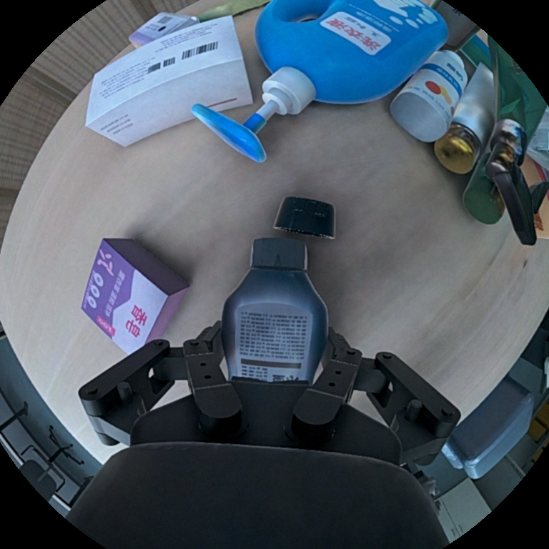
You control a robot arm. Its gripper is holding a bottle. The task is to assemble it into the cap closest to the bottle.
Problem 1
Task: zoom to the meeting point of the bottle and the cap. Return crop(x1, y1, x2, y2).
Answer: crop(160, 170, 390, 400)
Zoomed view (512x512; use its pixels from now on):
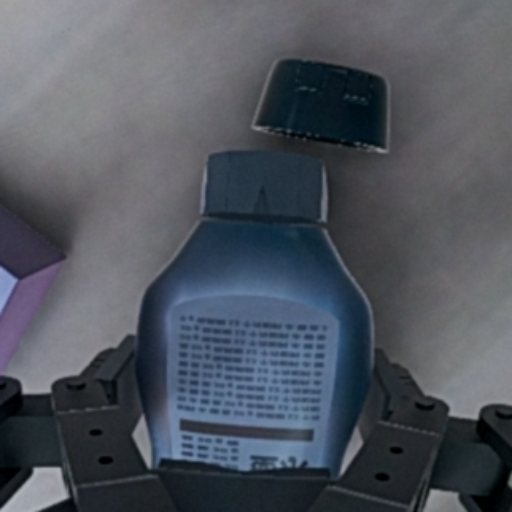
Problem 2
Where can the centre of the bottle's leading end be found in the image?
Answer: (266, 162)
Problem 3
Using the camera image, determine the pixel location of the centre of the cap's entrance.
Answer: (319, 139)
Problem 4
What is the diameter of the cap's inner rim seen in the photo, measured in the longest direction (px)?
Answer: 120 px
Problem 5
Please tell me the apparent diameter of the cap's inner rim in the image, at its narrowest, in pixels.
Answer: 6 px
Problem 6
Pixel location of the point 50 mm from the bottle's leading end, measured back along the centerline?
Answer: (254, 340)
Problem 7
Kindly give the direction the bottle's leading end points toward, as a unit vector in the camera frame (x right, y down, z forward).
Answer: [0.06, -1.00, 0.05]
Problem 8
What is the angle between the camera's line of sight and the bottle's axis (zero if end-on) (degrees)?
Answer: 79°
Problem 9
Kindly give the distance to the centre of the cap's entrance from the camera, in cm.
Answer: 14.3 cm
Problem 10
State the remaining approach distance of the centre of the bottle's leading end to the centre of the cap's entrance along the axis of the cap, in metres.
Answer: 0.0092 m
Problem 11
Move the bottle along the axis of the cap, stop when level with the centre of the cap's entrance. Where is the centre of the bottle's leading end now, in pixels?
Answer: (271, 130)
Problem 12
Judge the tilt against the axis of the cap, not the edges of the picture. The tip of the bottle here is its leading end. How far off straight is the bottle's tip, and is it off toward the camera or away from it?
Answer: 12°, away from the camera
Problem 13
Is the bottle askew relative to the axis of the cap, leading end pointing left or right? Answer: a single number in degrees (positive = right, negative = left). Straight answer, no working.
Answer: -7
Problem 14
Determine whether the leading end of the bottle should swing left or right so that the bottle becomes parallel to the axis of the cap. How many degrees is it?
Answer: Right, 7°
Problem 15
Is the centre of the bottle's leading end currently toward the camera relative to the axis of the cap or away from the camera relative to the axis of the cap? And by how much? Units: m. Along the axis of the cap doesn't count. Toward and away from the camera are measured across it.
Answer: Can't tell exactly from this view: probably between 0.0240 m toward and 0.0050 m away. I'd look again from closer, or from another side.
